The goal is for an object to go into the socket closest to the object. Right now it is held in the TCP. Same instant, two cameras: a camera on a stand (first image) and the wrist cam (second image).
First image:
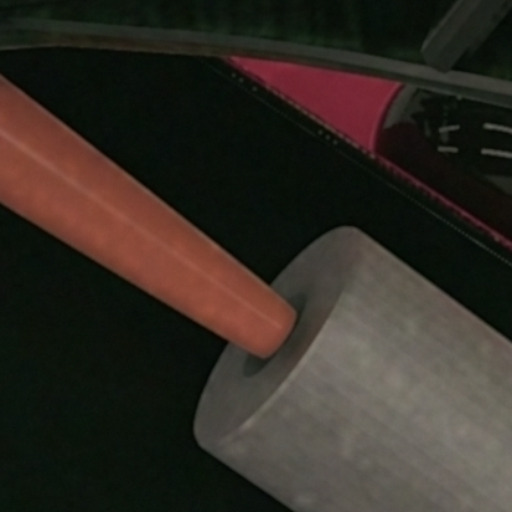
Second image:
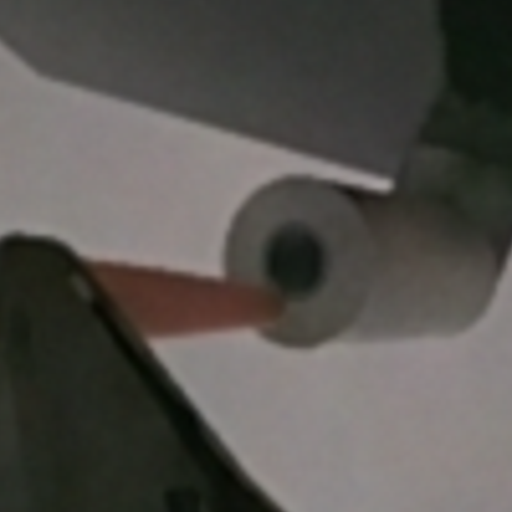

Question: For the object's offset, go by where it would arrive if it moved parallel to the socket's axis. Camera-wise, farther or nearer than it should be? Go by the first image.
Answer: Nearer

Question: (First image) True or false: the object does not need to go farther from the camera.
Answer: False
